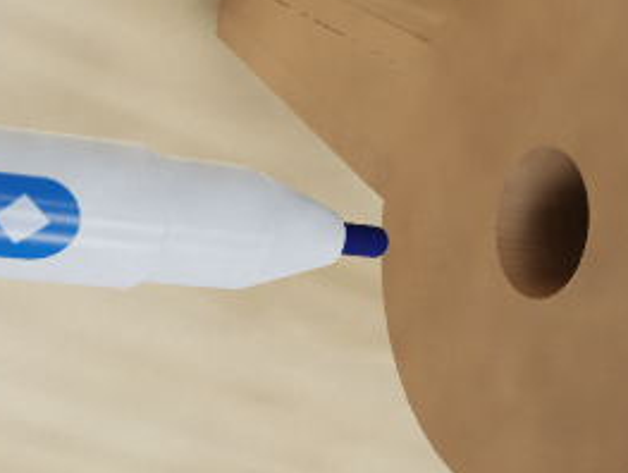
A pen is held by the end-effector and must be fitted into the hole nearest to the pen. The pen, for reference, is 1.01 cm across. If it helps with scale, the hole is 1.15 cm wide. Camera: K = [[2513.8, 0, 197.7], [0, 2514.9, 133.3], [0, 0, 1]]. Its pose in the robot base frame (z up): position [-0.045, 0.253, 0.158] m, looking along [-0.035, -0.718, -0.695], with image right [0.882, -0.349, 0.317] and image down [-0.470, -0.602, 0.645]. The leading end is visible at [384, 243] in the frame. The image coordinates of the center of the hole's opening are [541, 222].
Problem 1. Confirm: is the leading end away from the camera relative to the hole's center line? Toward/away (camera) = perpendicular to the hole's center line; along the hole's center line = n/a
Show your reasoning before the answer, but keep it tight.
Leading end at [384, 243], hole at [541, 222]
Gap along the axis ≈ 11.7 mm
Pushed straight in, it lands at [512, 254]
Its miss has a component of 26.2 px away from the camera
Scale that way ≈ 7.94 px/mm
Offset = 26.2 / 7.94 = 3.3 mm
Answer: yes
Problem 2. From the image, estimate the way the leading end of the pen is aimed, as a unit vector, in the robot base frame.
[0.67, -0.75, -0.04]
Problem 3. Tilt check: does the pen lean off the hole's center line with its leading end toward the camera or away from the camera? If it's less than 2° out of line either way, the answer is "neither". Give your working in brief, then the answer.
If it were straight, the pen would be seen about 57° from end-on
It's seen about 53° from end-on
Its rear end leans 57 - 53 = 4° toward the camera, so its leading end points away from the camera
Answer: away
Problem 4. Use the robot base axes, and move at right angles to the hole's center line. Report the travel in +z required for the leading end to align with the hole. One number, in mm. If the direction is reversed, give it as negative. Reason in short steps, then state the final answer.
Move down in the image ≈ -2.6 mm, along [-0.55, -0.55, 0.63]
Move away from the camera ≈ -3.3 mm, along [-0.45, -0.45, -0.77]
z: -2.6 × 0.63 + -3.3 × -0.77 = 0.9 mm
Answer: 0.9
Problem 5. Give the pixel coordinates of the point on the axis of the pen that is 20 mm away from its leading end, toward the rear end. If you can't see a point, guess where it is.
[156, 218]
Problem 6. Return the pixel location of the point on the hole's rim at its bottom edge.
[534, 299]
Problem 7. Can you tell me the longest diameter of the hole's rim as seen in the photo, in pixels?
154
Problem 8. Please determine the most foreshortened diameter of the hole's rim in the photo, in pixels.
93
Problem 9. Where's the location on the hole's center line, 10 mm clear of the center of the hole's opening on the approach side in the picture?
[431, 212]
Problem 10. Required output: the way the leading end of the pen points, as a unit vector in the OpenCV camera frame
[0.83, 0.11, 0.54]
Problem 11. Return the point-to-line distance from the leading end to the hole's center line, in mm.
4.2
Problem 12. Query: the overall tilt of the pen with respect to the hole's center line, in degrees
4
